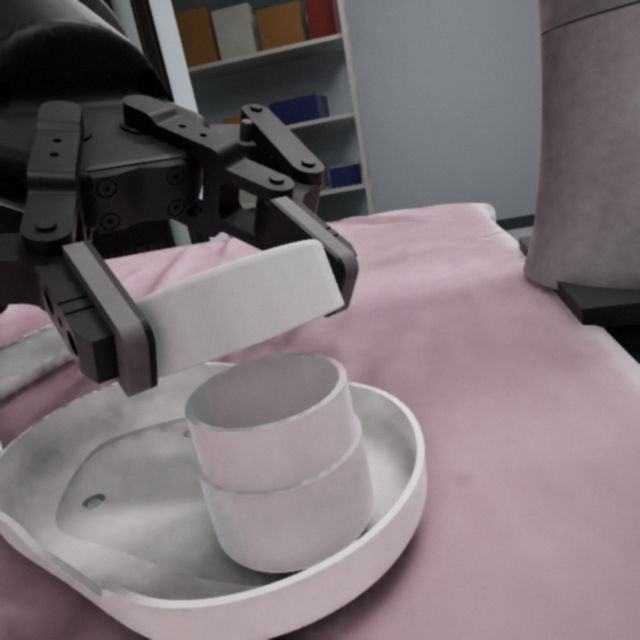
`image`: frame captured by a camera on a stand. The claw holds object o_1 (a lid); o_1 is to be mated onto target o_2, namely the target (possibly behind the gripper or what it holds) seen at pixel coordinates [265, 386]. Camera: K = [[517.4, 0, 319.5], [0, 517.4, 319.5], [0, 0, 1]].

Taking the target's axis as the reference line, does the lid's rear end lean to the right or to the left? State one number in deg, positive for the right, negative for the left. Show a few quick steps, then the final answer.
Lower end at [249, 340]
10 mm back along its center line: [236, 306]
If it were straight, that would be at [241, 306]
The difference has a component of 4.8 px to the left
At about 3.75 px/mm, that's 4.8 / 3.75 = 1.3 mm
Its rear end leans asin(1.3 / 10) = 7° that way, so its lower end points to the right
So: -7
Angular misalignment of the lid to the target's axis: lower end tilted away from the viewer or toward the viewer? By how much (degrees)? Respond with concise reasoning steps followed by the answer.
If it were straight, the lid would be seen about 70° from end-on
It's seen about 87° from end-on
Its rear end leans 87 - 70 = 17° away from the viewer, so its lower end points toward the viewer
So: 17 degrees toward
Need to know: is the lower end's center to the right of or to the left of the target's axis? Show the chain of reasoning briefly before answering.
Lower end at [249, 340], target at [265, 386]
Gap along the axis ≈ 13.5 mm
Pushed straight on, it lands at [260, 384]
Its miss has a component of 4.4 px to the left
Scale that way ≈ 3.6 px/mm
Offset = 4.4 / 3.6 = 1.2 mm
So: Left
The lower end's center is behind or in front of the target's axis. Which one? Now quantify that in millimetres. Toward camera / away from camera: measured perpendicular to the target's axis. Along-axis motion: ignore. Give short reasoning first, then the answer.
Lower end at [249, 340], target at [265, 386]
Gap along the axis ≈ 13.5 mm
Pushed straight on, it lands at [260, 384]
Its miss has a component of 3.3 px away from the viewer
Scale that way ≈ 1.5 px/mm
Offset = 3.3 / 1.5 = 2.2 mm
So: 2.2 mm behind
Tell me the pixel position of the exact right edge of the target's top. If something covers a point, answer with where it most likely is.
[344, 366]
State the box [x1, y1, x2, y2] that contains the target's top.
[184, 351, 346, 432]
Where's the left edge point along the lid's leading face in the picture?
[151, 378]
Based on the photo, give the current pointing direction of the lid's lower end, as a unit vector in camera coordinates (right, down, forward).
[0.35, 0.93, 0.06]
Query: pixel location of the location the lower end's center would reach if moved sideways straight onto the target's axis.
[254, 342]
